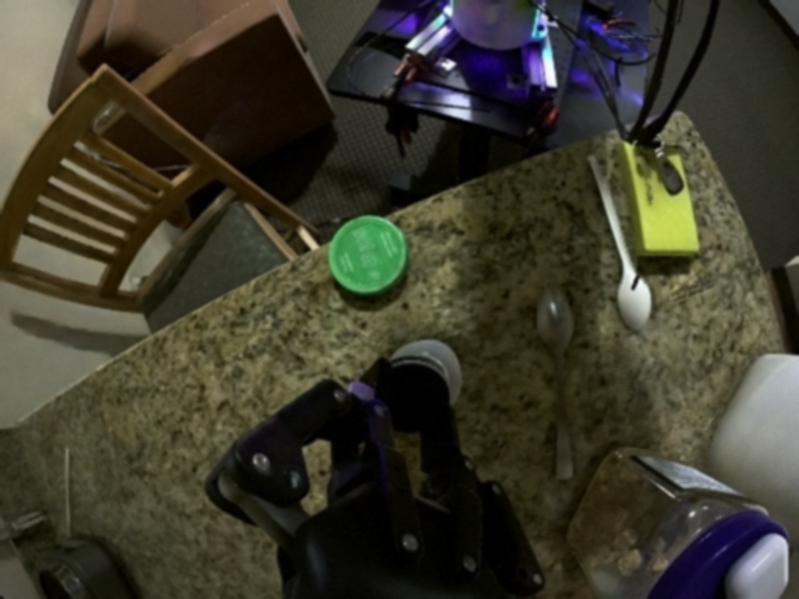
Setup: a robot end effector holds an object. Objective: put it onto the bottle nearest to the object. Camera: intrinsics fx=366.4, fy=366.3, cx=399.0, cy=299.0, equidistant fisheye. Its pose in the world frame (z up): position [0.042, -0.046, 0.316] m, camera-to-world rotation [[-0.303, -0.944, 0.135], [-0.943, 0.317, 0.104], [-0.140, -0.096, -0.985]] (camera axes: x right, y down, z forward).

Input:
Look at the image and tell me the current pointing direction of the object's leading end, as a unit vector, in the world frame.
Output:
[0.40, 0.11, -0.91]
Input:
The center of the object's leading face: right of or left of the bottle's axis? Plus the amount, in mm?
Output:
left, 4 mm
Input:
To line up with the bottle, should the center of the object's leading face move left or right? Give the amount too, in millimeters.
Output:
right, 4 mm
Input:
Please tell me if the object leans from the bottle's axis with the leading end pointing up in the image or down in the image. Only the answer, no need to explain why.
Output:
up
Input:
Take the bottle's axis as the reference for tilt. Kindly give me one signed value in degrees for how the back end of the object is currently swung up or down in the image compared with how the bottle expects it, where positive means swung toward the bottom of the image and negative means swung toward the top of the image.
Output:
+20°
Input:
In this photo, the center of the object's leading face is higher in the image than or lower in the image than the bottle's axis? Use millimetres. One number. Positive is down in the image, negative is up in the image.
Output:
0
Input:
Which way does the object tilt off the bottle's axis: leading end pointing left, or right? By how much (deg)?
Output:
left, 13°
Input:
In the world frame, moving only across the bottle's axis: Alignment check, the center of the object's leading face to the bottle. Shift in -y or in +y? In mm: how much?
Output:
-y, 4 mm
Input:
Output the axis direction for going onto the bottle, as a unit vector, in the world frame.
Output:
[0.00, 0.00, -1.00]
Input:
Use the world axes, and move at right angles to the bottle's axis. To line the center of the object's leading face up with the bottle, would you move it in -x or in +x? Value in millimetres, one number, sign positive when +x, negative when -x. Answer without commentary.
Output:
-1
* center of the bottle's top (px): (419, 385)
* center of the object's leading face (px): (408, 389)
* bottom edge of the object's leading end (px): (406, 420)
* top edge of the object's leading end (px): (410, 355)
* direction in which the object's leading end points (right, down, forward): [-0.10, -0.25, 0.96]
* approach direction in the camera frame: [0.14, 0.10, 0.99]
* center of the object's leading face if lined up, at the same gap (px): (416, 389)
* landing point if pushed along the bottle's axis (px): (412, 384)
